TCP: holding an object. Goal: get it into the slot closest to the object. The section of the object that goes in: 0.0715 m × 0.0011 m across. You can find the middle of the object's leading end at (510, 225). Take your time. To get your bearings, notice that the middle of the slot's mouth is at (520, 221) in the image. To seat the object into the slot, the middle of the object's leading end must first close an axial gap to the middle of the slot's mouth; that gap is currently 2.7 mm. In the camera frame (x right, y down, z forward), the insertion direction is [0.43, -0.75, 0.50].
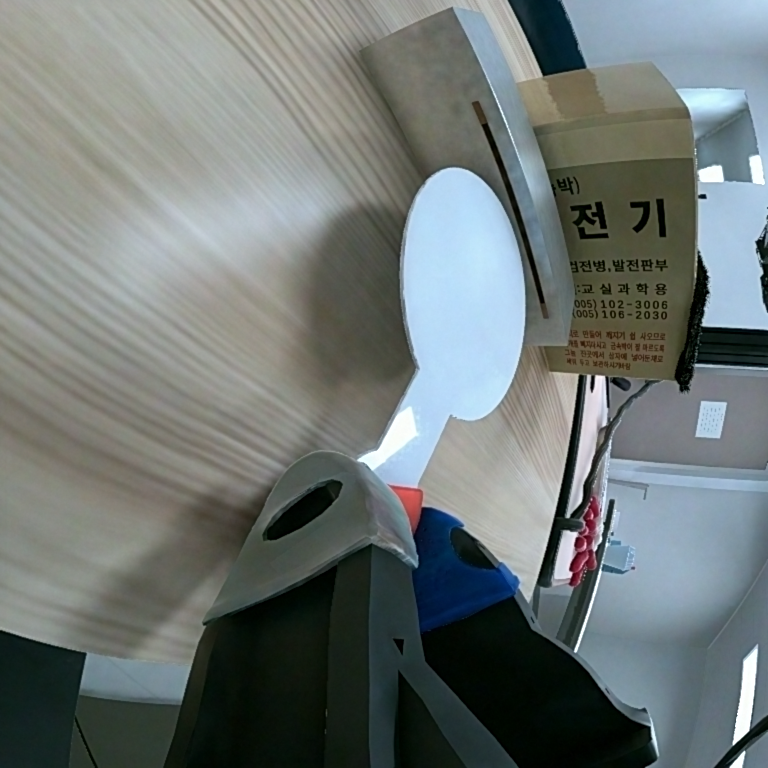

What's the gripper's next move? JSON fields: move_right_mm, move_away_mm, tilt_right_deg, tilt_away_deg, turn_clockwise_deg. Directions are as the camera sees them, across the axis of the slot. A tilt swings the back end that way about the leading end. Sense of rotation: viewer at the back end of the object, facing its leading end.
{"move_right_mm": 2.7, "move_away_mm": -1.7, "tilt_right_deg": 0, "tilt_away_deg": -6, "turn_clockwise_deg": 1}
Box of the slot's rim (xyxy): [482, 124, 544, 303]
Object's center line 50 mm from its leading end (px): (464, 329)
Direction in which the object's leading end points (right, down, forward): [0.44, -0.80, 0.41]
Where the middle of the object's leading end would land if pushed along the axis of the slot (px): (511, 222)
